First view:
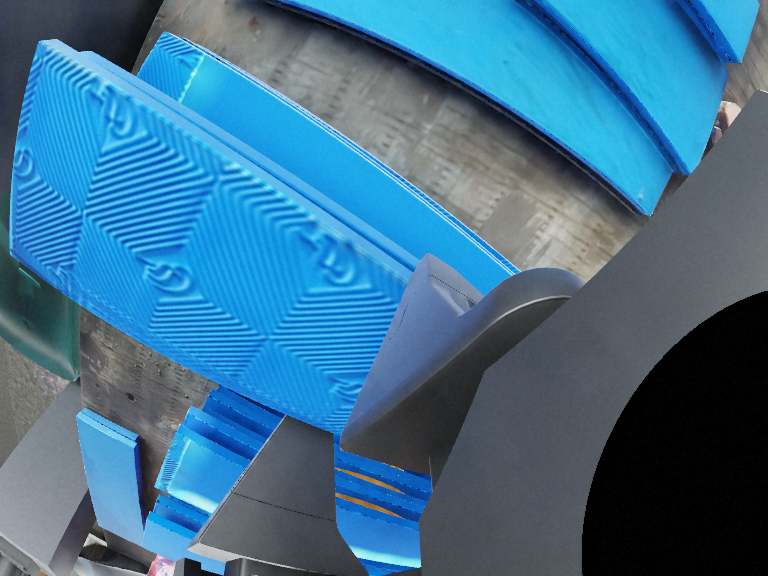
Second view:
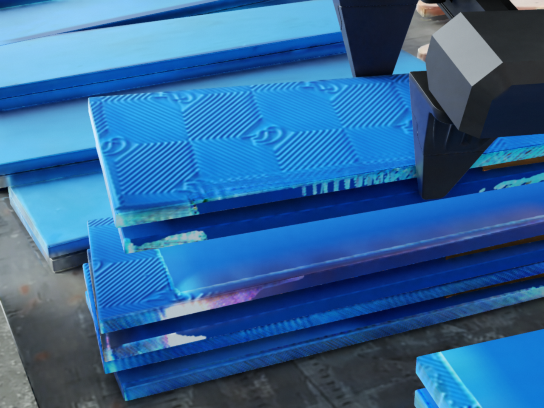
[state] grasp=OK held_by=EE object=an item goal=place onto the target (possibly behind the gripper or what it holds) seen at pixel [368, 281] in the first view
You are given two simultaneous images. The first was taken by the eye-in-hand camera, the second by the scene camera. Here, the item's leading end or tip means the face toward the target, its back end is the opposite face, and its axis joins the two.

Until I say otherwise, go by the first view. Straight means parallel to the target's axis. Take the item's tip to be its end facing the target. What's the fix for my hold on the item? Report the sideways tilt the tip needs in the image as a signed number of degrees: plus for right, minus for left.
-3°
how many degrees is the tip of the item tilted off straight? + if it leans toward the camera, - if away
+9°
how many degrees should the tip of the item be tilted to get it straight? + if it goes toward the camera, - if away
-9°
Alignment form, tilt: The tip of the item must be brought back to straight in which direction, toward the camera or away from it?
The tip must be brought back 9° away from the camera.
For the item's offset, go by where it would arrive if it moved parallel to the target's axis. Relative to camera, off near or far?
Far
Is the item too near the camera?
No
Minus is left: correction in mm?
-5.6 mm
